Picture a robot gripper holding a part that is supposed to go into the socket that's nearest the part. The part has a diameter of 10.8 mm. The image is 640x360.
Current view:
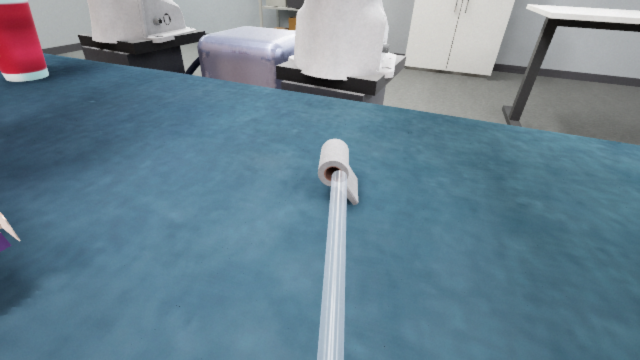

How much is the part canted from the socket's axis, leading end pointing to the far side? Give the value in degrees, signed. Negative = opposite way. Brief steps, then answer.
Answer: Leading end at (339, 176)
50 mm back along its center line: (336, 228)
If it were straight, that would be at (337, 222)
The difference has a component of 6.1 px to the far side
At about 1.31 px/mm, that's 6.1 / 1.31 = 4.7 mm
Its rear end leans asin(4.7 / 50) = 5° that way, so its leading end points to the near side
=> -5

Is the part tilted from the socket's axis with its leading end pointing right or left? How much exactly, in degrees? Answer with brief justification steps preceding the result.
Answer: Leading end at (339, 176)
50 mm back along its center line: (336, 228)
If it were straight, that would be at (337, 222)
The difference has a component of 0.0 px right
At about 1.72 px/mm, that's 0.0 / 1.72 = 0.0 mm
Its rear end leans asin(0.0 / 50) = 0° that way
=> 0°

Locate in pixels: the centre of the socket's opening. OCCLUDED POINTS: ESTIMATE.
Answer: (333, 174)

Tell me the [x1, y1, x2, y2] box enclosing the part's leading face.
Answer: [331, 170, 347, 182]

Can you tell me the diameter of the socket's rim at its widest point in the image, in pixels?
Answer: 16

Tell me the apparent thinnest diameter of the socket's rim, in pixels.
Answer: 14

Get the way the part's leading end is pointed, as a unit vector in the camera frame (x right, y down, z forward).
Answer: [0.08, -0.62, 0.78]

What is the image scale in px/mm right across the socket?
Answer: 1.4

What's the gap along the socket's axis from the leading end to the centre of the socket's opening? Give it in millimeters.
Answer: 2.3 mm

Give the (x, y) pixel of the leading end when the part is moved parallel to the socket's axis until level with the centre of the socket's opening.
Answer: (339, 174)

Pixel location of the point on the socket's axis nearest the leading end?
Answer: (333, 175)
